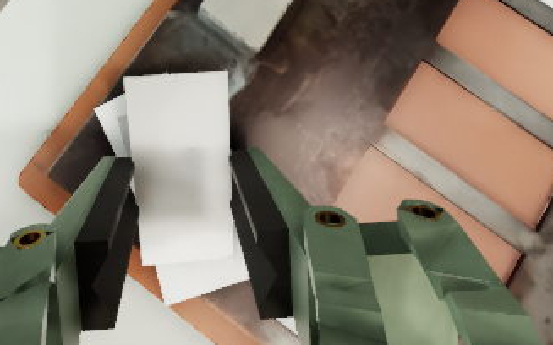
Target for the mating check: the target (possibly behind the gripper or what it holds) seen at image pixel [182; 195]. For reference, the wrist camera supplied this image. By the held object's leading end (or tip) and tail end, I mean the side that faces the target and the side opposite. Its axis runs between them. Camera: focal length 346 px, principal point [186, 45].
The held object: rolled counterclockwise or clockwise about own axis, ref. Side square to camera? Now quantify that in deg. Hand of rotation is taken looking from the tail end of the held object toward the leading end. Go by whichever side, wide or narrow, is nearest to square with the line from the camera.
2° counterclockwise

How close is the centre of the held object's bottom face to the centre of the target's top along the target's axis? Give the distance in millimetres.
Hard to tell when looking along the axis: roughly 13 to 29 mm. A look from the side would help.

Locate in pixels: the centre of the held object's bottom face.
[182, 171]

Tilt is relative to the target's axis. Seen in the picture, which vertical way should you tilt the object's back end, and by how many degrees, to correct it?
Up, 22°

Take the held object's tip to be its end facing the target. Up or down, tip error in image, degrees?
Up 22°

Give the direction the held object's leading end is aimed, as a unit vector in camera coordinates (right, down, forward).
[-0.03, -0.22, 0.97]

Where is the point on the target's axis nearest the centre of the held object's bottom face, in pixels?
[182, 207]

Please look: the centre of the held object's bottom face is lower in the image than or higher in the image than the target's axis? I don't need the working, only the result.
Higher

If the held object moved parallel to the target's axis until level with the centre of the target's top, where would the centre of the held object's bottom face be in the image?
[182, 163]

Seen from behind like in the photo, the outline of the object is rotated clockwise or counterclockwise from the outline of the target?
clockwise

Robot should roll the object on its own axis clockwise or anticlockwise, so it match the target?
anticlockwise

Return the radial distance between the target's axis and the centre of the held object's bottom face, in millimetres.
12.4
